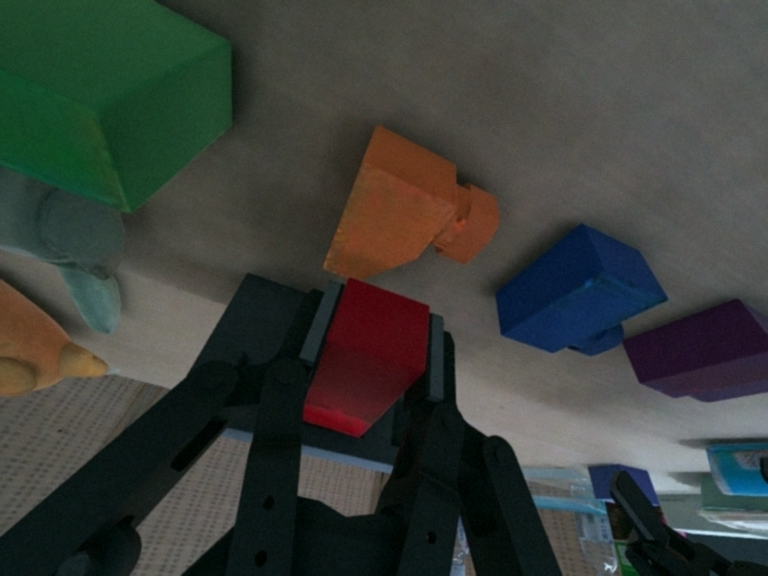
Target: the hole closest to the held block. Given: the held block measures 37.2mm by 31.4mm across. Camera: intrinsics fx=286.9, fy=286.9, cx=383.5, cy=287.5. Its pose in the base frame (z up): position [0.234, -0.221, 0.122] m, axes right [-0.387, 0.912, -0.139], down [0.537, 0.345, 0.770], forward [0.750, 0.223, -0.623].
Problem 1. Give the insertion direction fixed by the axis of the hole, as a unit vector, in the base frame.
[1.00, 0.00, 0.00]
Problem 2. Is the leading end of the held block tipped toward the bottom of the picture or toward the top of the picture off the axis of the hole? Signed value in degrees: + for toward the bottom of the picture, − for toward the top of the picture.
5
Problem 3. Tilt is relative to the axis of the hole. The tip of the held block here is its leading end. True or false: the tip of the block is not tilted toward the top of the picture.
True
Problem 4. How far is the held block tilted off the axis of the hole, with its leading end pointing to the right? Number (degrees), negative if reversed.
4
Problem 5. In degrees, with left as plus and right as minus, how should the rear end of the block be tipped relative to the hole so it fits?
-4°
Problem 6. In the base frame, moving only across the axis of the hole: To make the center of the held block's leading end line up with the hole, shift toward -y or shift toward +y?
+y
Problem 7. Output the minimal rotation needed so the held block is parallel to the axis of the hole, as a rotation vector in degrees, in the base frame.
[0, 5, -5]
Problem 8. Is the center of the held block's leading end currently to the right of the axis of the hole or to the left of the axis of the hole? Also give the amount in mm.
2.2 mm left
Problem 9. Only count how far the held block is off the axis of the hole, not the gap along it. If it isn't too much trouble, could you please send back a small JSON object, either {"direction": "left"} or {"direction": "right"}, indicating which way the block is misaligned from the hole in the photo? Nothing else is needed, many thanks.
{"direction": "left"}
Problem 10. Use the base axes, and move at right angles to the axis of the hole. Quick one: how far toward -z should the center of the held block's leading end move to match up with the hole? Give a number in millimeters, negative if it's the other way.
1.3
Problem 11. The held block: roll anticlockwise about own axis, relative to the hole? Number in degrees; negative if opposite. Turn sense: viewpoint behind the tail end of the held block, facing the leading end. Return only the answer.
-3
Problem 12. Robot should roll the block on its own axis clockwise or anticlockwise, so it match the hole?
anticlockwise
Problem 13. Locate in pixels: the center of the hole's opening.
(339, 402)
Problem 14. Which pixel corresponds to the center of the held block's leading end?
(337, 402)
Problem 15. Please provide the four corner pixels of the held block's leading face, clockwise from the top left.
(316, 370), (370, 387), (359, 438), (298, 420)
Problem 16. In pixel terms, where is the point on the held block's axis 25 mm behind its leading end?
(345, 387)
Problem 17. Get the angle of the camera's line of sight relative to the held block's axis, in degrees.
21
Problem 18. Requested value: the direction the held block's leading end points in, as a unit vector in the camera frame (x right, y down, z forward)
[-0.31, 0.63, 0.71]
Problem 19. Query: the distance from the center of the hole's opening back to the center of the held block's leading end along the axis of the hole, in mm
2.5
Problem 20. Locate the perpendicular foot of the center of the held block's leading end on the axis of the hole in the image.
(340, 401)
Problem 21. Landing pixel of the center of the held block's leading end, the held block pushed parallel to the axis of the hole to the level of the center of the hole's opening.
(335, 403)
